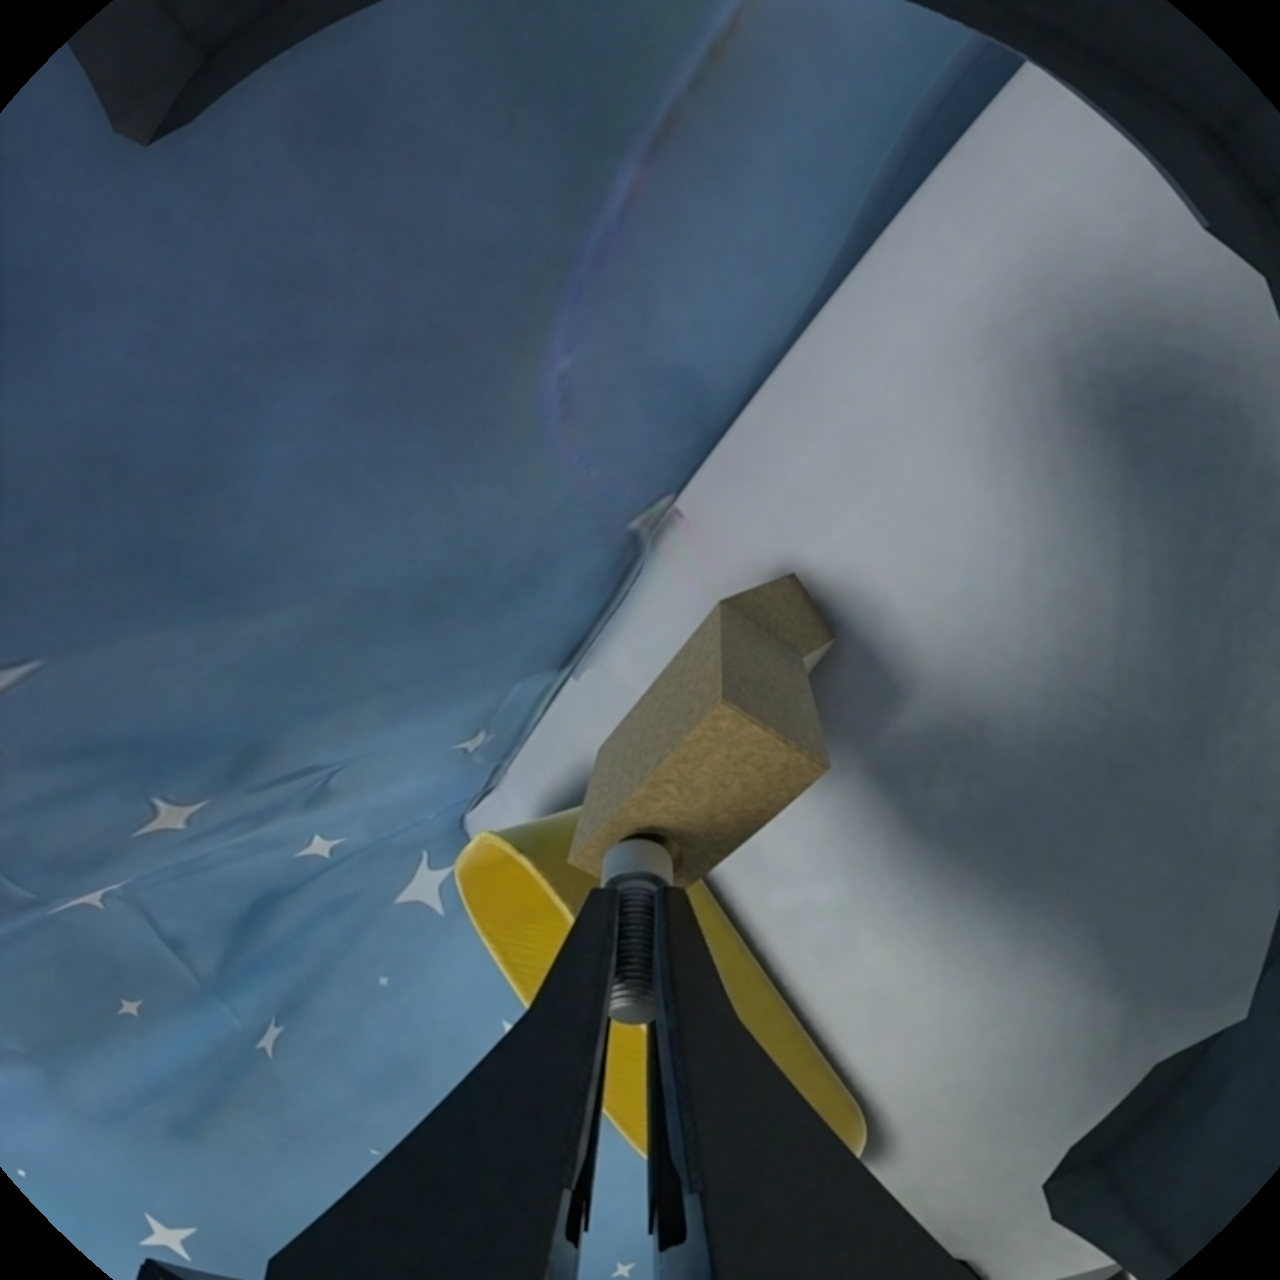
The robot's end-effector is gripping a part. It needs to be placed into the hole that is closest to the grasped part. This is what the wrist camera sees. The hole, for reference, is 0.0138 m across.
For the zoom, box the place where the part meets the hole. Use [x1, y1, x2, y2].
[450, 690, 800, 1040]
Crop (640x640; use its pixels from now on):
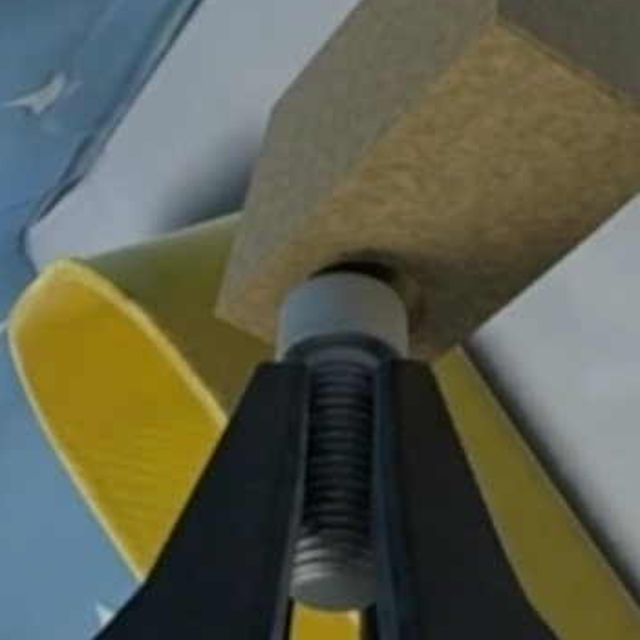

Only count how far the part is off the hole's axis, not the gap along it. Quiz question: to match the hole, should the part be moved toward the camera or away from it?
Away from it

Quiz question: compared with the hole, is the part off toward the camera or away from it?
Toward it

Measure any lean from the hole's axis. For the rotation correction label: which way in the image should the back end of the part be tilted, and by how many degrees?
Left, 5°

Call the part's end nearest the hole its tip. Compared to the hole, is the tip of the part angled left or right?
Left.

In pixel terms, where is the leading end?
(343, 311)

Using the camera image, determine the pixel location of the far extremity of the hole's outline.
(357, 343)

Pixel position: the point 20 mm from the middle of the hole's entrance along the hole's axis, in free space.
(342, 456)

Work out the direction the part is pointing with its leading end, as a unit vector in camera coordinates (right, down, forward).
[0.02, -0.46, 0.89]

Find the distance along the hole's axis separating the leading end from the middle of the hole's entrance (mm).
3.8 mm

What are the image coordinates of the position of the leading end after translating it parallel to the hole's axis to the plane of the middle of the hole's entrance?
(347, 284)

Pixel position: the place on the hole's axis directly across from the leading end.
(360, 330)

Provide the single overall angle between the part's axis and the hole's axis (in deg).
5°
